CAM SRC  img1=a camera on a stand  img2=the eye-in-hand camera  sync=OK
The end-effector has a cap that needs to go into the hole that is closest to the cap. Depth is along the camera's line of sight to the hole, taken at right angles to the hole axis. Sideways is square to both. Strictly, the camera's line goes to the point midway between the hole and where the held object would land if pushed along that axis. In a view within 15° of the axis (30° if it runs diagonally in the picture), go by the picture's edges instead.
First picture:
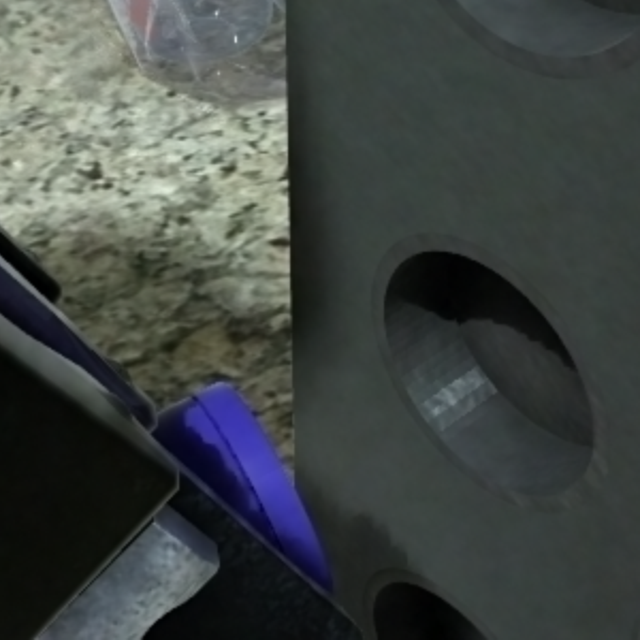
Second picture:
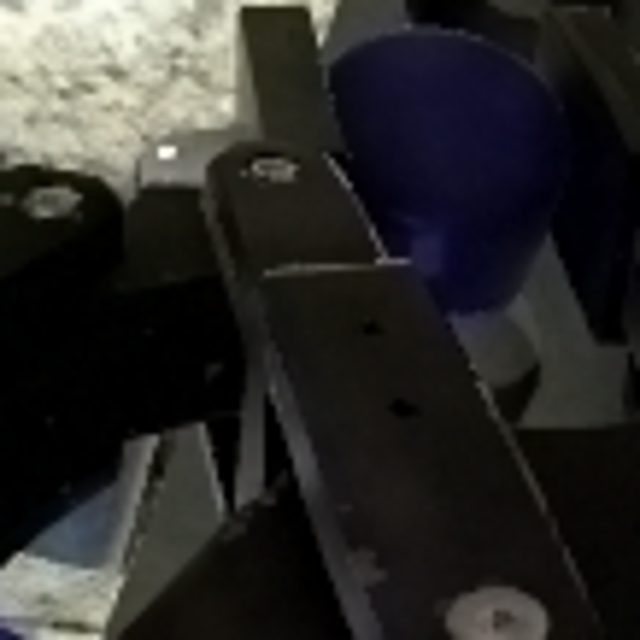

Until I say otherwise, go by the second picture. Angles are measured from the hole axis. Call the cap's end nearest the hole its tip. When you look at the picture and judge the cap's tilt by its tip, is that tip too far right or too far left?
The tip is too far left.

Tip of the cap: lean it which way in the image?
Right

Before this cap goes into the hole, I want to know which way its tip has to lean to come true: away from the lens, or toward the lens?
Away from the lens

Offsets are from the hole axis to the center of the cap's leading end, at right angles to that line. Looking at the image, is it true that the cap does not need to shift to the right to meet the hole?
Yes

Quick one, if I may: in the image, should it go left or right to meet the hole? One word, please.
left

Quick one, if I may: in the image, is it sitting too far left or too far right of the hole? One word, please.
right
